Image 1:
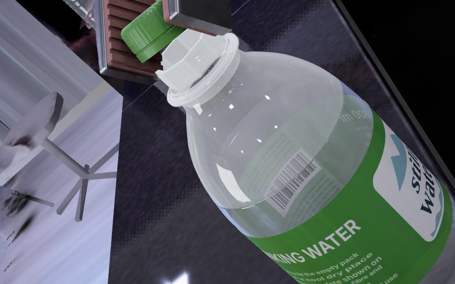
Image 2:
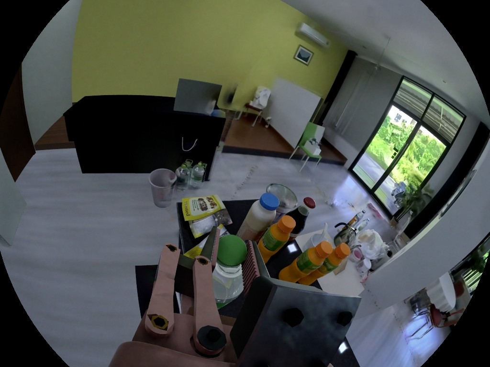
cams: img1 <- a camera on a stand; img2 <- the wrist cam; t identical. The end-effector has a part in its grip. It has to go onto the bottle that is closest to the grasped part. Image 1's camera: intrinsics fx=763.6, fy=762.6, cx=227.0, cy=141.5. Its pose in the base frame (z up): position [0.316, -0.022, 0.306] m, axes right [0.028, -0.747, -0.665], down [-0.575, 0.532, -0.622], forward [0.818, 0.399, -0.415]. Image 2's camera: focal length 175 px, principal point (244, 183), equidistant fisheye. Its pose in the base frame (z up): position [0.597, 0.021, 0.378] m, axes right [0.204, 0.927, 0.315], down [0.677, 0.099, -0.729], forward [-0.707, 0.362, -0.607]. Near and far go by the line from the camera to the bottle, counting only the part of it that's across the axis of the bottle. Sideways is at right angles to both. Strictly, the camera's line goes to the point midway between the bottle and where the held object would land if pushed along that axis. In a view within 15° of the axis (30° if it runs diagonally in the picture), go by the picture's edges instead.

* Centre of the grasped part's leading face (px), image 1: (177, 33)
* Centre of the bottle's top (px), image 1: (179, 47)
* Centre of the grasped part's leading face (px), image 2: (228, 252)
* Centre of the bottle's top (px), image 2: (232, 258)
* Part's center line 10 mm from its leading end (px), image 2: (231, 250)
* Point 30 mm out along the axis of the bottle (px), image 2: (242, 243)
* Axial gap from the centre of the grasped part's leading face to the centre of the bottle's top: 5 mm
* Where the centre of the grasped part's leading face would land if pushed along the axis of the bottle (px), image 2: (226, 254)
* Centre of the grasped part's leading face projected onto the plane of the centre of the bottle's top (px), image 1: (189, 45)

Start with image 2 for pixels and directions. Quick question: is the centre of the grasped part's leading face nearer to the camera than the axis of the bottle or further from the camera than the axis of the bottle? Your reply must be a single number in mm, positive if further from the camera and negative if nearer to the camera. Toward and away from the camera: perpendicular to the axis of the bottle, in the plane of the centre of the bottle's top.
1

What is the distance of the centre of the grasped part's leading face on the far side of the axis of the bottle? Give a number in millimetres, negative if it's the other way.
1

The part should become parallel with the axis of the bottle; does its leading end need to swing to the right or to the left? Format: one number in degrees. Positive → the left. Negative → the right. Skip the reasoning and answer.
-8

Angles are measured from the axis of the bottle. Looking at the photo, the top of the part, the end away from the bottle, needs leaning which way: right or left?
left

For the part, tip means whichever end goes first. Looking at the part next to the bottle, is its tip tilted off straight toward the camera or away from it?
Its tip is tilted off away from the camera.

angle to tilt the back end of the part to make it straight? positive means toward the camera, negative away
-13°
